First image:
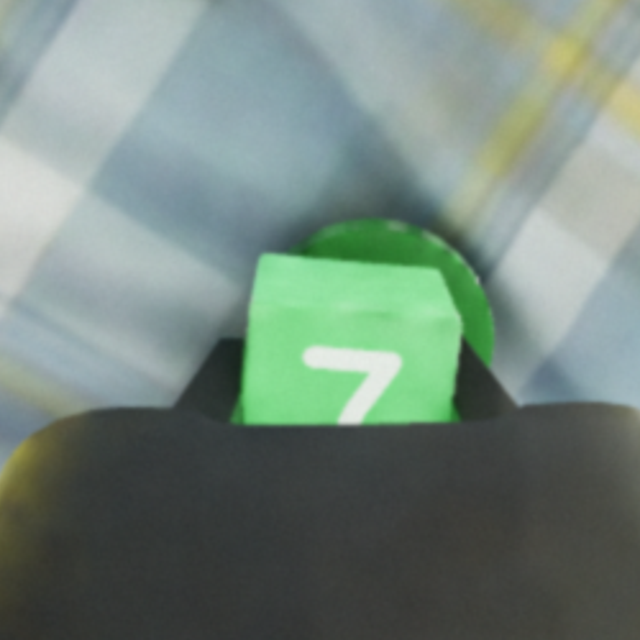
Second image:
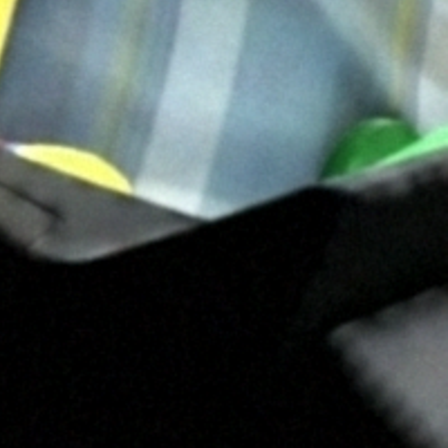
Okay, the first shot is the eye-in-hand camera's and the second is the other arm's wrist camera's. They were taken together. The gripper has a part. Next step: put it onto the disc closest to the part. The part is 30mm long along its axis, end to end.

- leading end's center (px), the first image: [342, 345]
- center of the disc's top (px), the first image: [373, 346]
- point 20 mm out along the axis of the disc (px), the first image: [379, 393]
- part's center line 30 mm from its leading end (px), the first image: [347, 411]
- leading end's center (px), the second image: [410, 217]
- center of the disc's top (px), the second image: [385, 223]
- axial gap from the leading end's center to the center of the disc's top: 12.4 mm
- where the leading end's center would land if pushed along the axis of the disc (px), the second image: [369, 211]
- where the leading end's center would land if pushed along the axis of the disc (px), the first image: [340, 318]

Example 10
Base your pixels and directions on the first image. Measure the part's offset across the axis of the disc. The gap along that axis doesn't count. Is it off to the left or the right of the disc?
left

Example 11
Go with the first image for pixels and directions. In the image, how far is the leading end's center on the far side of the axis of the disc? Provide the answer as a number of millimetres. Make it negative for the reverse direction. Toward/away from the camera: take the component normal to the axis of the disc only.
-6.0

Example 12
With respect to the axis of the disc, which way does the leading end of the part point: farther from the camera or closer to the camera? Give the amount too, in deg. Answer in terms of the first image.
farther, 4°

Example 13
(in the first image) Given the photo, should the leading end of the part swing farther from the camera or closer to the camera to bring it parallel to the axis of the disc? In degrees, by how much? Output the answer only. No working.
closer, 4°

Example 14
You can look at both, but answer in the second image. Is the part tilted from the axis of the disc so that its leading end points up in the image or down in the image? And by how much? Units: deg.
down, 4°

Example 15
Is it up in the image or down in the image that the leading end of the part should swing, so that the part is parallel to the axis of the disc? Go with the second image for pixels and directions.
up
